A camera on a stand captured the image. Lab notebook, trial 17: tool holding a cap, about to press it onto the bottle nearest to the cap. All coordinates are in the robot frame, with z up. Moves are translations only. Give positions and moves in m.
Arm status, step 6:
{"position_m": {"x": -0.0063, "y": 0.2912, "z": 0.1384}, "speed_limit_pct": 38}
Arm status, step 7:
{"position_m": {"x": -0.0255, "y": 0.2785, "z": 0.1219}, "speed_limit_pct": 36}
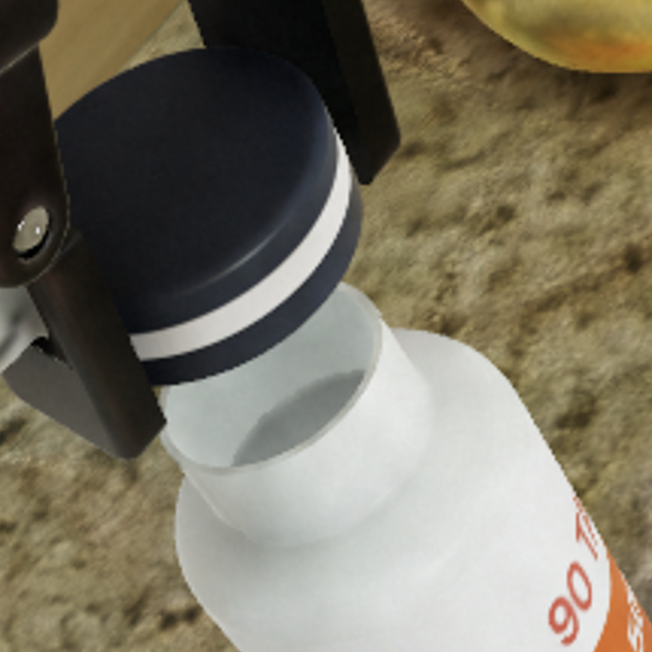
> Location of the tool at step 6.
{"x": -0.0063, "y": 0.2912, "z": 0.1384}
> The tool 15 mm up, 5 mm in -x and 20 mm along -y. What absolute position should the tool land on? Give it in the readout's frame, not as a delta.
{"x": -0.0305, "y": 0.2585, "z": 0.1369}
